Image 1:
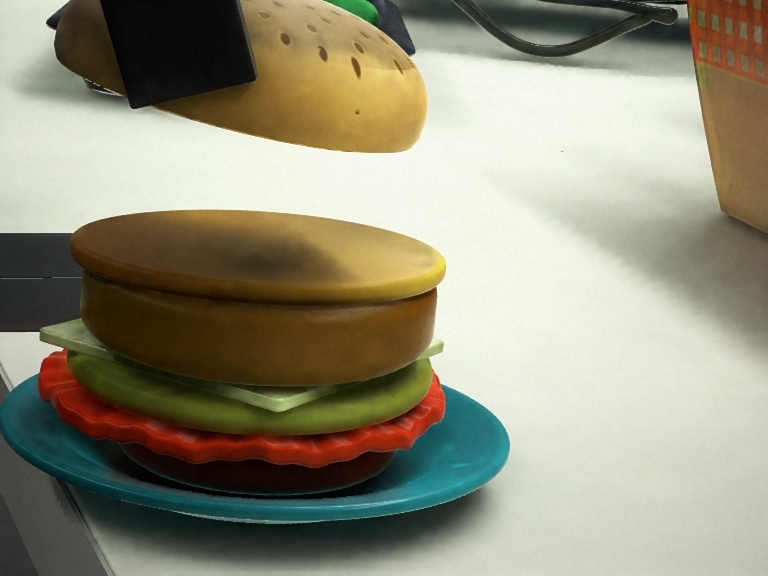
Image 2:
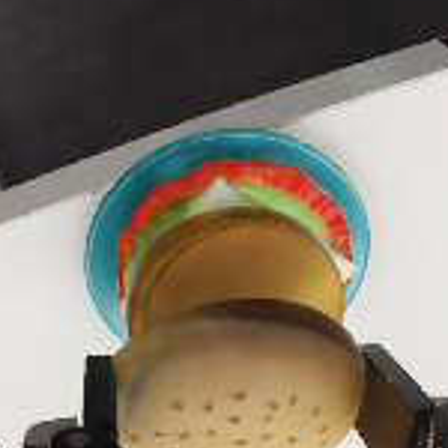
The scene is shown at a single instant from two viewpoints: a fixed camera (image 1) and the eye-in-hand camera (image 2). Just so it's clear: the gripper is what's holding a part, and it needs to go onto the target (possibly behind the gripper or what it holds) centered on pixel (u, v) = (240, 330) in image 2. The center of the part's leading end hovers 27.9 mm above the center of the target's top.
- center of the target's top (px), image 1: (260, 243)
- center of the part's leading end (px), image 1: (236, 101)
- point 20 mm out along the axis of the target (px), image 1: (267, 139)
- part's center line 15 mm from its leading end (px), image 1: (256, 21)
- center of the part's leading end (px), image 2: (231, 384)
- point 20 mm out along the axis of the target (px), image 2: (251, 377)
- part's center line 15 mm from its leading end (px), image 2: (238, 433)
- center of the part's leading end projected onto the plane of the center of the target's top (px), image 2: (217, 316)
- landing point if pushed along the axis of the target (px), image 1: (227, 249)
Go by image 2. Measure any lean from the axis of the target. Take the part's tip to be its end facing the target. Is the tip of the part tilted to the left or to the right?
The tip is tilted to the right.
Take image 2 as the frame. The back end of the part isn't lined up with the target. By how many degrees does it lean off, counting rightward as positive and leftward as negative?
-2°
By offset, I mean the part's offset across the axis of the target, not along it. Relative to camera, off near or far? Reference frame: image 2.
Near
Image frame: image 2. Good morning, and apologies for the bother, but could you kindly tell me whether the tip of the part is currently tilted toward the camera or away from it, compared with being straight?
Toward
